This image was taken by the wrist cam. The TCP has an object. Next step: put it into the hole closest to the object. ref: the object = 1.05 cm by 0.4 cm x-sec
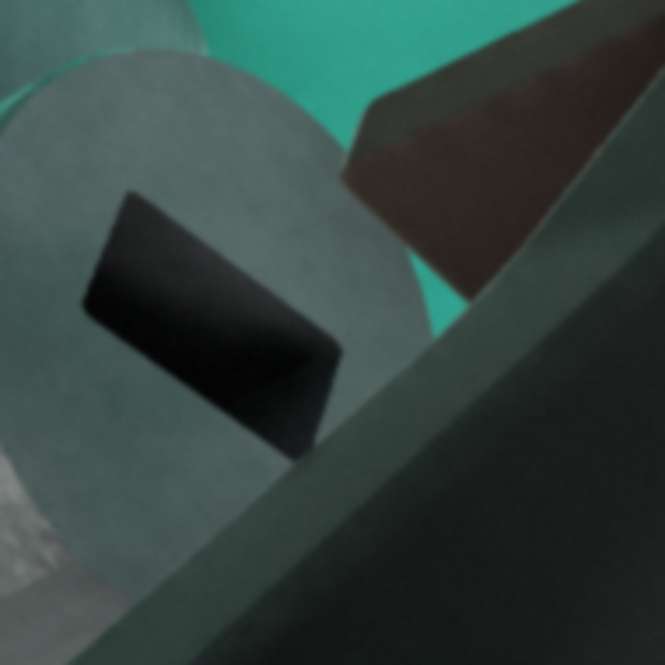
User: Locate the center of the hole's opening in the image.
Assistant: (217, 328)
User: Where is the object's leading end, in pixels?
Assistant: (413, 222)
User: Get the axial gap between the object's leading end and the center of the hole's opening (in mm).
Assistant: 13
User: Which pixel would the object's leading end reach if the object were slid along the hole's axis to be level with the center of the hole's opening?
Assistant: (212, 329)
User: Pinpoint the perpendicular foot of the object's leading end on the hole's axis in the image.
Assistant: (418, 221)
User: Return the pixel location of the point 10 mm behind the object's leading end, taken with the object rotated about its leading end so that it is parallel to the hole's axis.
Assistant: (583, 131)
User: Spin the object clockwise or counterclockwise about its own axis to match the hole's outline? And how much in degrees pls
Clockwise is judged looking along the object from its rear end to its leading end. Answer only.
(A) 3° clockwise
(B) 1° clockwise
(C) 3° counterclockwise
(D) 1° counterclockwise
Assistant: C
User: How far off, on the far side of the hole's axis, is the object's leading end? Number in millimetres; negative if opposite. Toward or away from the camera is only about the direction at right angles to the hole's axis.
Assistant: 0
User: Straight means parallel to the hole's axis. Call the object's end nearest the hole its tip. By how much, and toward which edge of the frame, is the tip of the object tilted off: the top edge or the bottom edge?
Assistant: 2° toward the top edge
